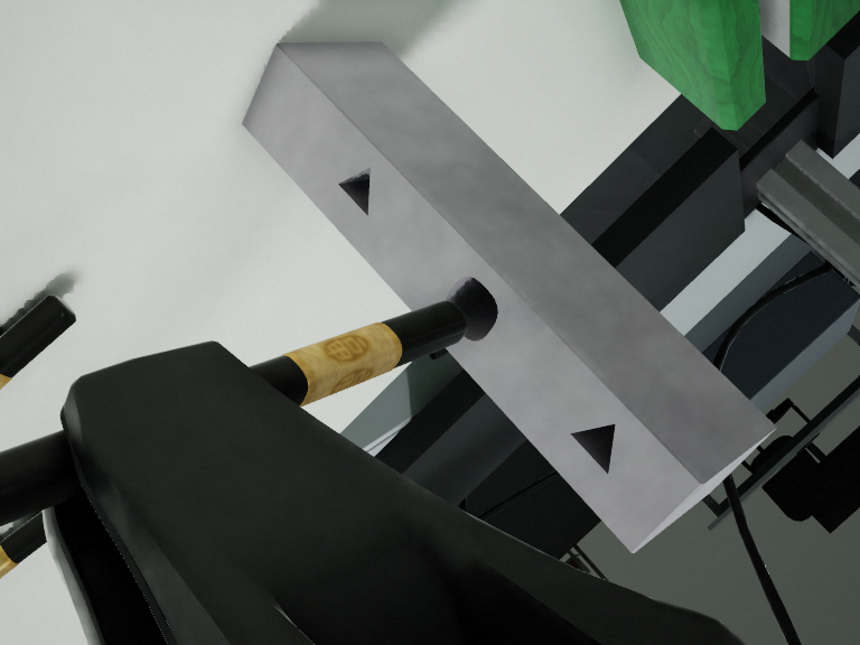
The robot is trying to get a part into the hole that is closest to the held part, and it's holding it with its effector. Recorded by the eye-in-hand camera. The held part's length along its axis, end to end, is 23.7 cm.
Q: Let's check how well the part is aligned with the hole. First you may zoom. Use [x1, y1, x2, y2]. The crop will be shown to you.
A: [330, 190, 580, 440]
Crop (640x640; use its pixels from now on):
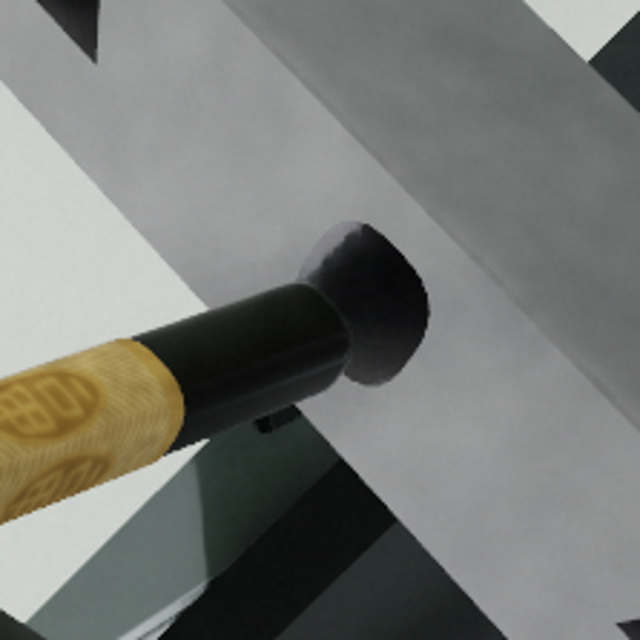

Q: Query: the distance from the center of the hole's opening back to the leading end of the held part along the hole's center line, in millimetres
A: 9 mm

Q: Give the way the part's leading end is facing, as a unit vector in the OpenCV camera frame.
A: [0.62, -0.22, 0.75]

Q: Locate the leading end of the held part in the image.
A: [313, 335]

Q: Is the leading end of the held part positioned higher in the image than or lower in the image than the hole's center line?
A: lower

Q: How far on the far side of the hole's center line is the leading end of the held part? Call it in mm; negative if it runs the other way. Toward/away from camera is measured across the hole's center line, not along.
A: -3

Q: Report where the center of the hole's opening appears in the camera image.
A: [360, 303]

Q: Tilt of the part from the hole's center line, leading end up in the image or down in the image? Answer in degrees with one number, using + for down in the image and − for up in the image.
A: -1

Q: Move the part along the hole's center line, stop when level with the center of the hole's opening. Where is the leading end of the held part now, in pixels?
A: [394, 307]
